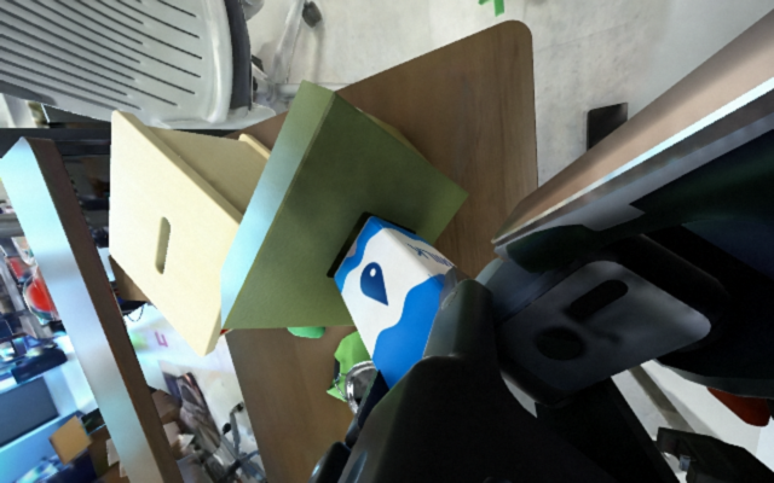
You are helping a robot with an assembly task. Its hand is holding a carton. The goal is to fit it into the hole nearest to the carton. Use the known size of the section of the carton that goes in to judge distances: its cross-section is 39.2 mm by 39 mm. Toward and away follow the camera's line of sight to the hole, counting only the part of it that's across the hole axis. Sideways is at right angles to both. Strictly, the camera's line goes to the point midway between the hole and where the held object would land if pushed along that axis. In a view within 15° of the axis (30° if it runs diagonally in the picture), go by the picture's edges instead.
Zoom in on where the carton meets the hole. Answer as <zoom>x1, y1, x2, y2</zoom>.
<zoom>290, 180, 460, 350</zoom>
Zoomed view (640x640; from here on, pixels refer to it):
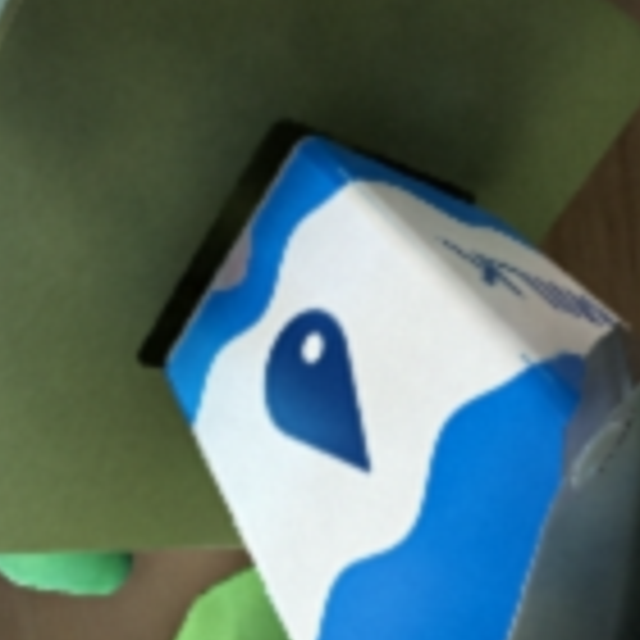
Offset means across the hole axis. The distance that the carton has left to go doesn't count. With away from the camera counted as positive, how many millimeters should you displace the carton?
-2 mm
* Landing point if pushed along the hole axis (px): (325, 277)
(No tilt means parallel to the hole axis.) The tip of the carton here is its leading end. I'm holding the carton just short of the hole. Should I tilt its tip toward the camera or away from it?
Toward the camera.
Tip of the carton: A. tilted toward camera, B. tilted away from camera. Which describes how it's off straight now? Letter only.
B
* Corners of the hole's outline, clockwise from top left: (277, 114), (481, 195), (343, 394), (127, 365)
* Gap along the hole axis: 2 mm
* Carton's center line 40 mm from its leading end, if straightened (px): (496, 497)
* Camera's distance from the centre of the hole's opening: 12.9 cm
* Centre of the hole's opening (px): (315, 275)
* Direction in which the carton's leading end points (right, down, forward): [-0.46, -0.50, 0.73]
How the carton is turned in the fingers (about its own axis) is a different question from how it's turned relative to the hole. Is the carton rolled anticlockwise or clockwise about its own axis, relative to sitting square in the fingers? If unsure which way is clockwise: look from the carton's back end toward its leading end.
Anticlockwise
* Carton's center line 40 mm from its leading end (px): (490, 483)
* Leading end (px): (332, 286)
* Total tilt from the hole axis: 4.9°
